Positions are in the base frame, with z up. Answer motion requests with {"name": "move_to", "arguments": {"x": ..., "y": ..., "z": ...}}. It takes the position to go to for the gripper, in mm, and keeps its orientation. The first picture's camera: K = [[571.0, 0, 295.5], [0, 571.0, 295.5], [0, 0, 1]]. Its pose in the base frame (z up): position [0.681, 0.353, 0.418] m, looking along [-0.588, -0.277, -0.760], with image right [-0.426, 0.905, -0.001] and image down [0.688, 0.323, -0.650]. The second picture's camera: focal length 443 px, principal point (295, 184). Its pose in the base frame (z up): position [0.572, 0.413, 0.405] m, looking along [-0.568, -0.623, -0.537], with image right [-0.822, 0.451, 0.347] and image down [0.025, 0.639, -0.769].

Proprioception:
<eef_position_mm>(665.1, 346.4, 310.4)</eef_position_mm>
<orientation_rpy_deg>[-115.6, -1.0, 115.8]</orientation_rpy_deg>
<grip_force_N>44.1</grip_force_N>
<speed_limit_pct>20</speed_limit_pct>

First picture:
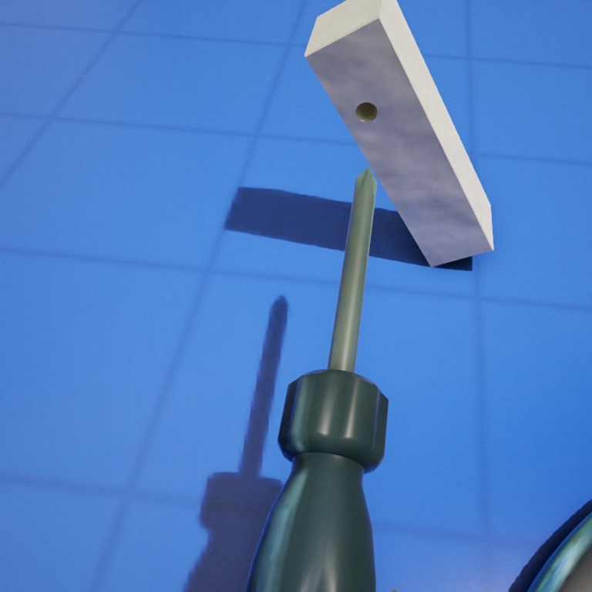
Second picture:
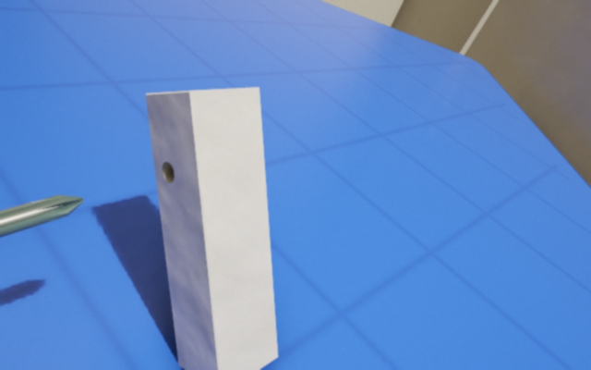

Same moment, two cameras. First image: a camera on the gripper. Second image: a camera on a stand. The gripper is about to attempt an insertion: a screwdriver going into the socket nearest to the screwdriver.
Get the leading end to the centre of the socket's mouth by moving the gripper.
{"name": "move_to", "arguments": {"x": 638.9, "y": 336.0, "z": 311.1}}

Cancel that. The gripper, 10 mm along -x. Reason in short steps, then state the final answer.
Now at (665.1, 346.4, 310.4)
Move by (-10.0, 0.0, 0.0)
x: 665.1 - 10.0 = 655.1
y: 346.4 + 0.0 = 346.4
z: 310.4 + 0.0 = 310.4
Answer: {"name": "move_to", "arguments": {"x": 655.1, "y": 346.4, "z": 310.4}}

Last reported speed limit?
20%
